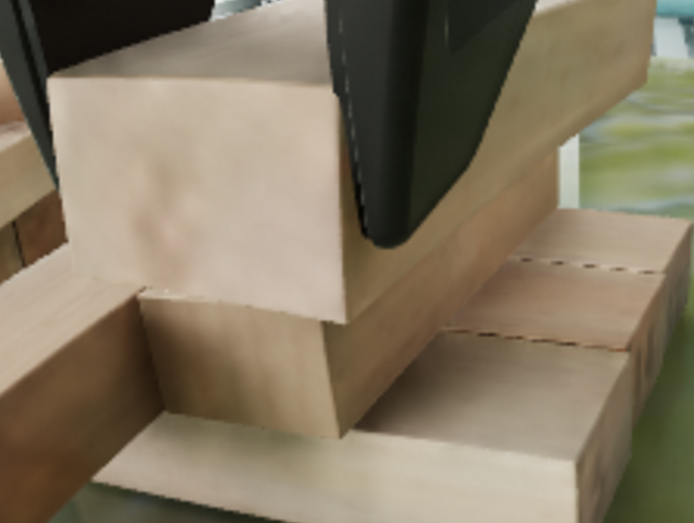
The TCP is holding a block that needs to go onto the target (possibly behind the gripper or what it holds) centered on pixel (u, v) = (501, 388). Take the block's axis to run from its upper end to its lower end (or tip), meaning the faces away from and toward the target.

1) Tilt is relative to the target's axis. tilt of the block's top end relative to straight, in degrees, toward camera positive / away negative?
+2°

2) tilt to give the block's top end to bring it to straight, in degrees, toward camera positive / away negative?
-2°

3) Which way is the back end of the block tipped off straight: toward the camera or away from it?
The back end is tipped toward the camera.

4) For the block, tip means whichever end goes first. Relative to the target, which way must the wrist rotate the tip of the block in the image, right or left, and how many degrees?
Right, 4 degrees

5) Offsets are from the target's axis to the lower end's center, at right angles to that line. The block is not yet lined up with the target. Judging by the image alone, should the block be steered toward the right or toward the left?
Toward the right
